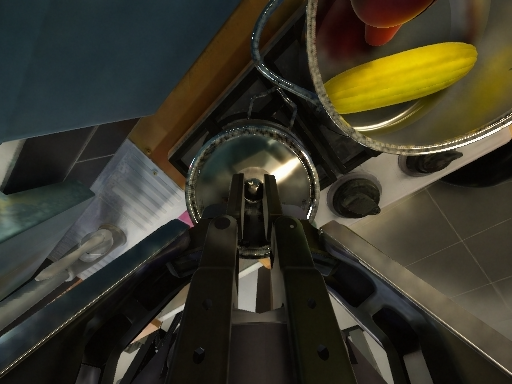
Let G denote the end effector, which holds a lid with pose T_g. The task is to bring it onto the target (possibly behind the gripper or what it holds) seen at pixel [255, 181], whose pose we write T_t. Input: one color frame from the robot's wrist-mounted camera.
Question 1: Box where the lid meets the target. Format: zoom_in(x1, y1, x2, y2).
zoom_in(140, 70, 370, 300)
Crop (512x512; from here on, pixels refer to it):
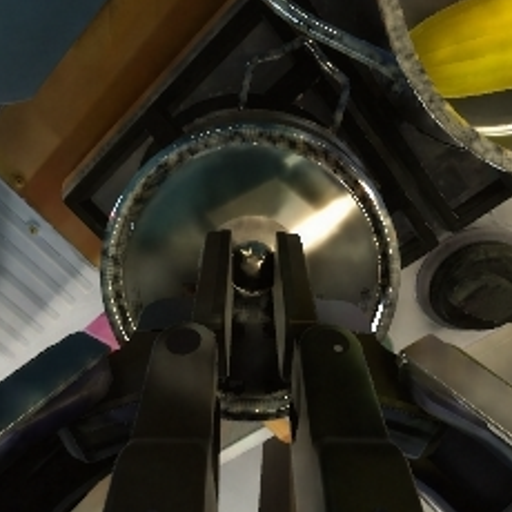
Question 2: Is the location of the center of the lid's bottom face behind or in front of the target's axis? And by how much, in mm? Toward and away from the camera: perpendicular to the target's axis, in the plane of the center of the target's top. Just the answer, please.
0.2 mm in front
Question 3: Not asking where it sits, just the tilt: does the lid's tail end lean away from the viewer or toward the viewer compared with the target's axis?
toward
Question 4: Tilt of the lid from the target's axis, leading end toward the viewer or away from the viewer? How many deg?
27° away
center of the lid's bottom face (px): [251, 270]
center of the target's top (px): [258, 247]
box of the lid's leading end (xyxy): [115, 138, 383, 405]
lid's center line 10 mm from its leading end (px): [251, 268]
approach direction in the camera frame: [0.09, -0.40, 0.91]
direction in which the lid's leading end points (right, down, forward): [-0.03, 0.04, 1.00]
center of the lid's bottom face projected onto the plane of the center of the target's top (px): [257, 246]
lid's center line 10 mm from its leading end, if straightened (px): [247, 282]
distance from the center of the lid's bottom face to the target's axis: 0.3 mm
